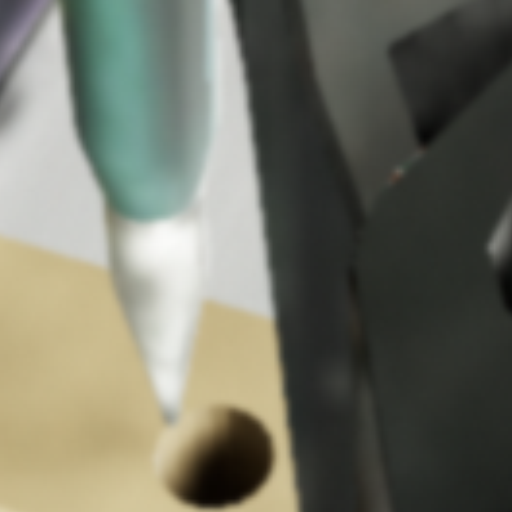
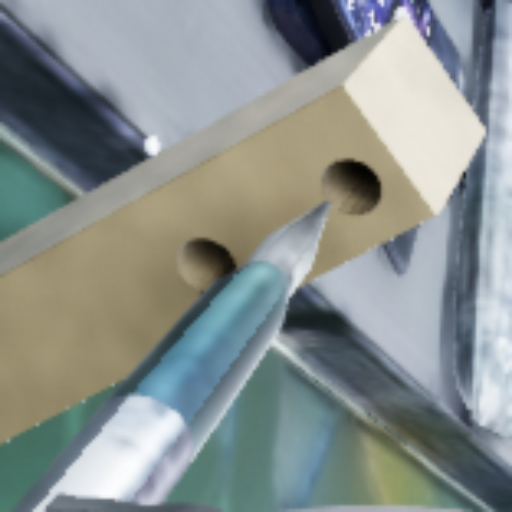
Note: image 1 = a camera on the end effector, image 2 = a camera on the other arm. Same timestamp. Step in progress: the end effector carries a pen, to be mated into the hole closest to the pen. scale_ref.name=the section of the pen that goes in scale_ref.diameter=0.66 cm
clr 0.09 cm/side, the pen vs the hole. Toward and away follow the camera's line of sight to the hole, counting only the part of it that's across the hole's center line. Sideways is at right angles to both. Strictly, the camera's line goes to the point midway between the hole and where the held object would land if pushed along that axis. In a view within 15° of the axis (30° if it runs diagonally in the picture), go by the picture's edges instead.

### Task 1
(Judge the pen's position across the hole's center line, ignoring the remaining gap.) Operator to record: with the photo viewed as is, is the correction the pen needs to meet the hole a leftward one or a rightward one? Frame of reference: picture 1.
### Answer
Rightward
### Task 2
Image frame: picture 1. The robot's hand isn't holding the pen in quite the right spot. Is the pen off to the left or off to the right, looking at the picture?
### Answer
It's off to the left.
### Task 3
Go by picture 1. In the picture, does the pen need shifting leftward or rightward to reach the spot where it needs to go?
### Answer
It needs shifting rightward.
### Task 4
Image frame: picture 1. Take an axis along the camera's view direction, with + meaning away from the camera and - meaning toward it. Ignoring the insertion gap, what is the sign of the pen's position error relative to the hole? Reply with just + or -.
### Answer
+
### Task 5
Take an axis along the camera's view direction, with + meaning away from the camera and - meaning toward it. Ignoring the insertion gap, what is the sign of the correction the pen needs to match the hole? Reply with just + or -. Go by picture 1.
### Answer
-
